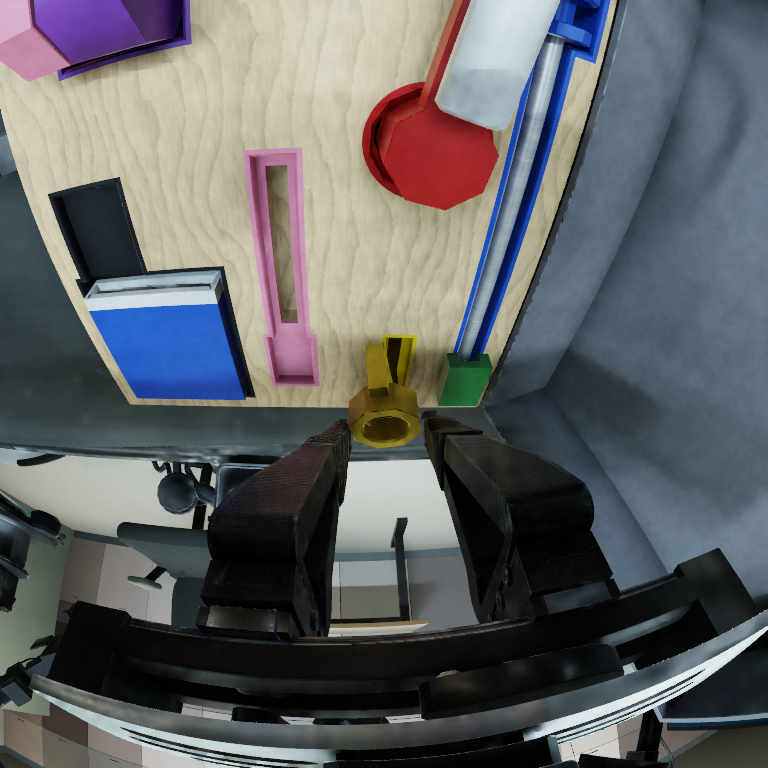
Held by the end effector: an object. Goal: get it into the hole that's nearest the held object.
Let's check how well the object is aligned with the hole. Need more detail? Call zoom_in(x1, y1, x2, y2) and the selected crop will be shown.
zoom_in(330, 300, 480, 450)
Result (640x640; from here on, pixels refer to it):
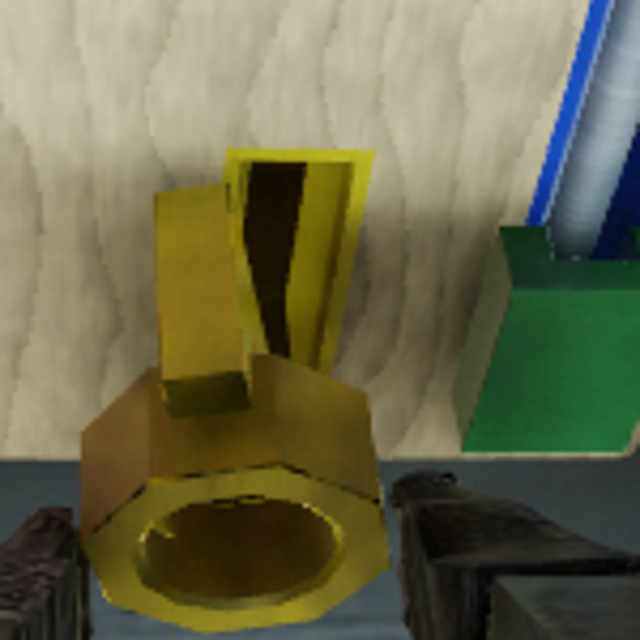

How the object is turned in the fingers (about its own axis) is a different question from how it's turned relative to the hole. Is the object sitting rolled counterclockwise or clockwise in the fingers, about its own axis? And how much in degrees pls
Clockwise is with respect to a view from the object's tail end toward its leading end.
Counterclockwise, 8 deg

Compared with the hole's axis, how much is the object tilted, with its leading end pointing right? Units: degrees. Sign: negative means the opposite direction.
0

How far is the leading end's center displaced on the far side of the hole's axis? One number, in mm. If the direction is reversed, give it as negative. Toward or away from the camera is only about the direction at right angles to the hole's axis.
-0.4

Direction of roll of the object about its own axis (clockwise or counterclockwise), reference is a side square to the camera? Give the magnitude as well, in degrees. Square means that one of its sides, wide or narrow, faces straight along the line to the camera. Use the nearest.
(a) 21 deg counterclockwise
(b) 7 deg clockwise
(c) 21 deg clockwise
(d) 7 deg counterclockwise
d

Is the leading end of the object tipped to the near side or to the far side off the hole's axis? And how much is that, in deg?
0 deg

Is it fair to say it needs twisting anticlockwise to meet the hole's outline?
No

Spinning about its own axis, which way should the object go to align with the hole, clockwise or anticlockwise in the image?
It should go clockwise.

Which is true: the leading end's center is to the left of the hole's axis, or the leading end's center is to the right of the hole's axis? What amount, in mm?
Left, 5.3 mm
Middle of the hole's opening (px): (276, 305)
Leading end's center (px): (223, 312)
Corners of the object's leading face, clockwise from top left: (152, 191), (229, 179), (283, 416), (217, 425)
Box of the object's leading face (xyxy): [152, 179, 283, 425]
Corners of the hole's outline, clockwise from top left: (246, 162), (351, 165), (302, 424), (213, 424)
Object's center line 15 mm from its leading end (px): (231, 436)
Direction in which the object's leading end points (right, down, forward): [-0.05, -0.78, 0.63]
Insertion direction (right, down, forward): [-0.06, -0.78, 0.63]
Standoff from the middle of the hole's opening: 0.7 mm
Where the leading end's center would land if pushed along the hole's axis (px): (222, 307)
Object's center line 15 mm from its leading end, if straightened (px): (232, 436)
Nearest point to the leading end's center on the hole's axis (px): (277, 311)
